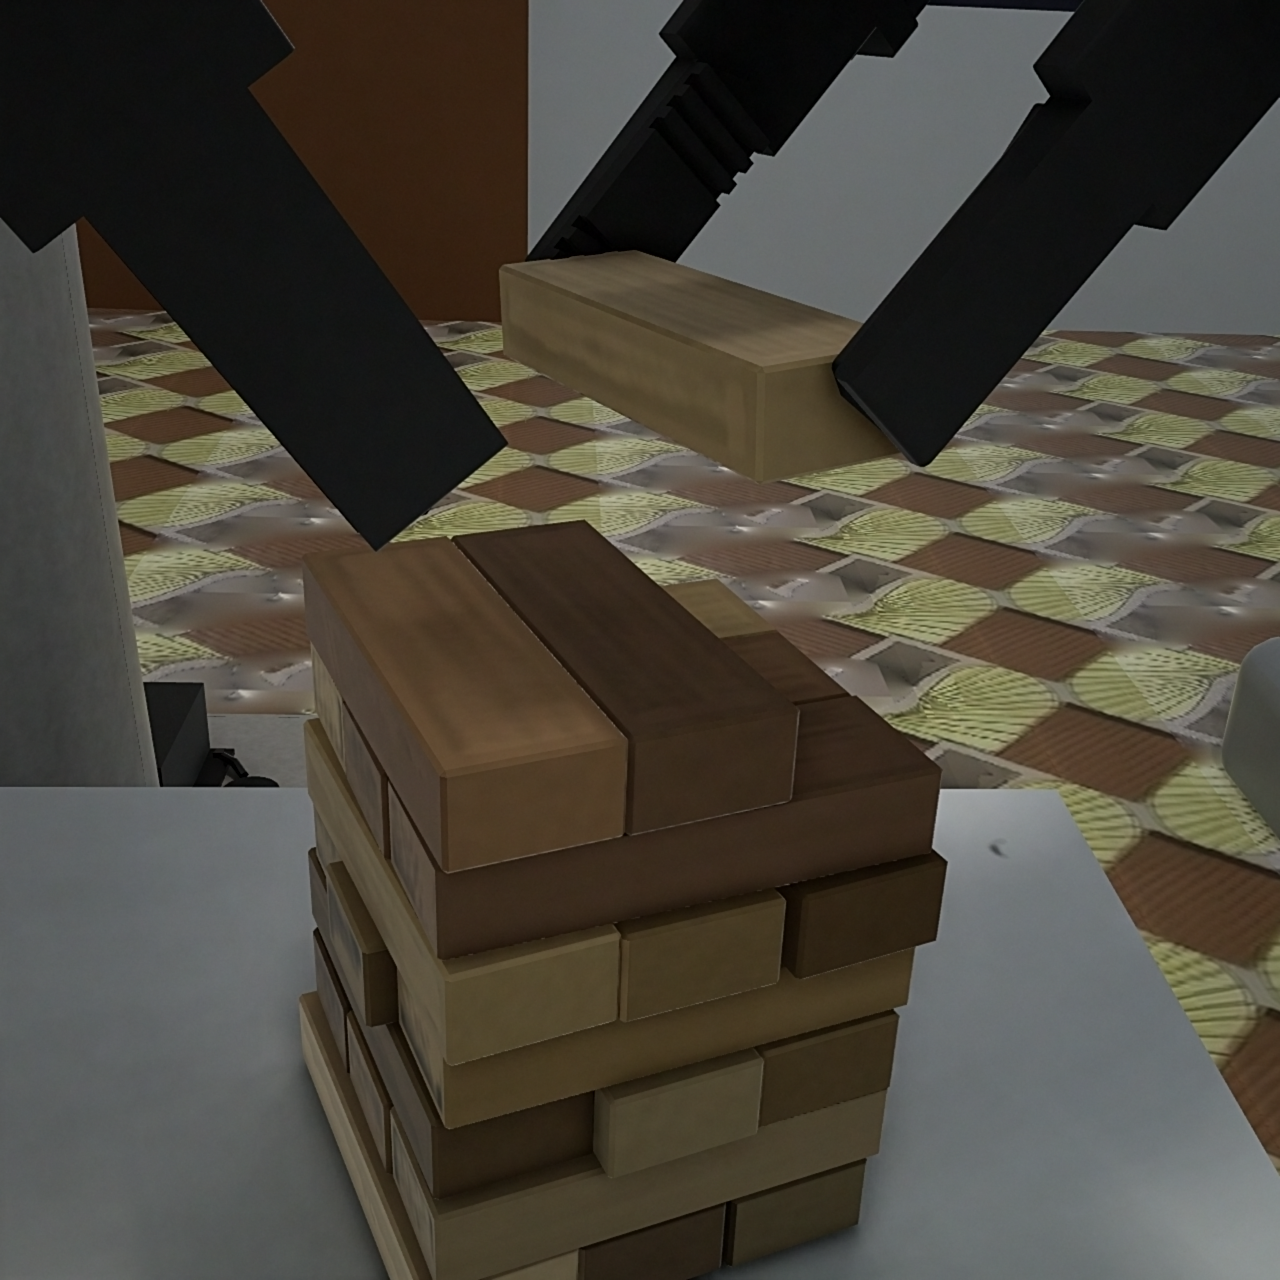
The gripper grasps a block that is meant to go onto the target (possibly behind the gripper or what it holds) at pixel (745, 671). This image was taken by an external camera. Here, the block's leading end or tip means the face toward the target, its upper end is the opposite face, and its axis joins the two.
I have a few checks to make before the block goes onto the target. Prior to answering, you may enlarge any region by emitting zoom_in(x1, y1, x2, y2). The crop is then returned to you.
zoom_in(390, 100, 1050, 760)
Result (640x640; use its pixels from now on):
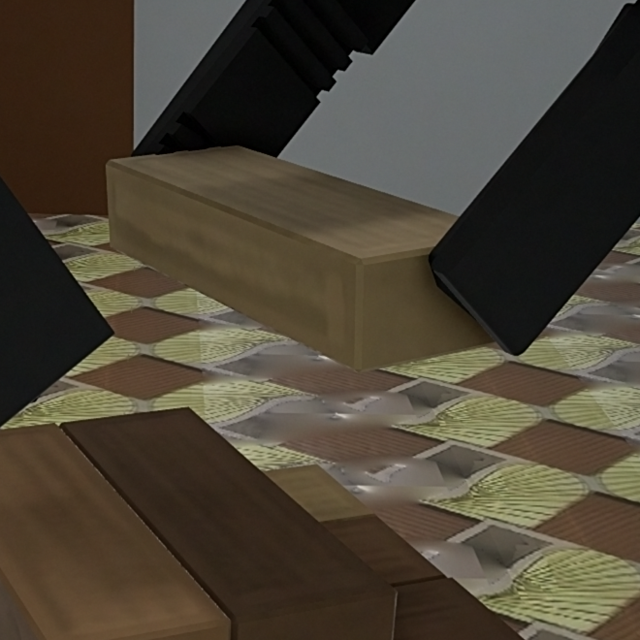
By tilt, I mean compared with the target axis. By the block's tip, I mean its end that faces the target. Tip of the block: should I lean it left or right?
Left.
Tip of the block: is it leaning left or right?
Right.
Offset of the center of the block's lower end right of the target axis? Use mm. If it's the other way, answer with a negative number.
-10.0
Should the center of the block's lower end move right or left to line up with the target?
right
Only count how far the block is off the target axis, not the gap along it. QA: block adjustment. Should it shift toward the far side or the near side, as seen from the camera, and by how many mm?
Far side, 2.7 mm
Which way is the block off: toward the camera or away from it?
Toward the camera, 2.7 mm.
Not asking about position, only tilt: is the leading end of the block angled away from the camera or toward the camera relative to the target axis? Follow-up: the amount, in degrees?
0°
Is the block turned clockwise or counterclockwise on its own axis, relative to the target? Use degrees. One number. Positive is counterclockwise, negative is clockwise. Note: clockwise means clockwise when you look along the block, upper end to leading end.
+6
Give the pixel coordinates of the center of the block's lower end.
x=288, y=291
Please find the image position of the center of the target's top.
x=344, y=554
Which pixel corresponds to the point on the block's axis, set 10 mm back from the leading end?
x=288, y=216
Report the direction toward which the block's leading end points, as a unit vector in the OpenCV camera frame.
[0.01, 0.91, 0.42]
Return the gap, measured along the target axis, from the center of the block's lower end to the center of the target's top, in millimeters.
39.8 mm
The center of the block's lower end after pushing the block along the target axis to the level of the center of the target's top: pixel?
x=275, y=558
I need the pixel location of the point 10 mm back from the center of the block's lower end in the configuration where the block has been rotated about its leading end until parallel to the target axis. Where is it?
x=291, y=216
